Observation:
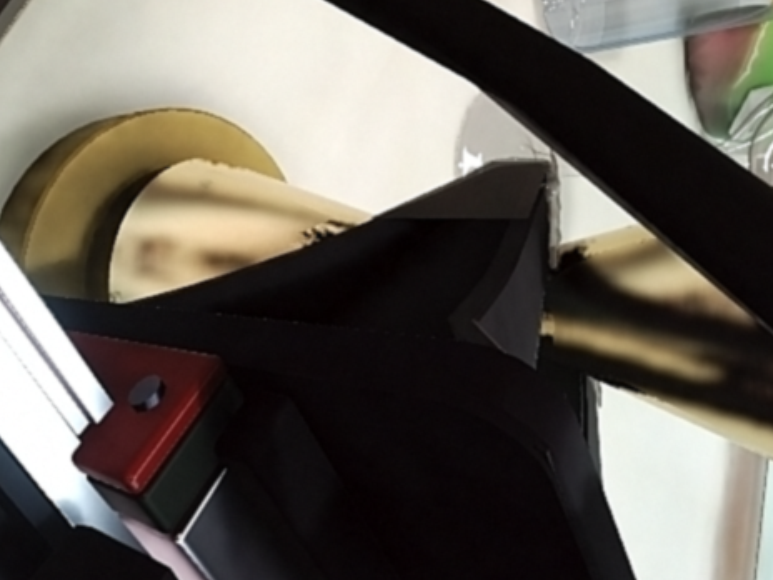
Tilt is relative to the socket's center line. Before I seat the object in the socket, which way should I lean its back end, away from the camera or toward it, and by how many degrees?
Toward the camera, by 5 degrees.
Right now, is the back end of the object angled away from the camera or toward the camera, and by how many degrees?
Away from the camera, 5 degrees
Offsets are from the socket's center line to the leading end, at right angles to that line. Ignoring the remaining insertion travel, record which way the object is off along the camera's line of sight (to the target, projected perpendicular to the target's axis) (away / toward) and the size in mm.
Toward, 4.5 mm
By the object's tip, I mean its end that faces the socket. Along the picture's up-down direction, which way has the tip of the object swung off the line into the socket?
Downward
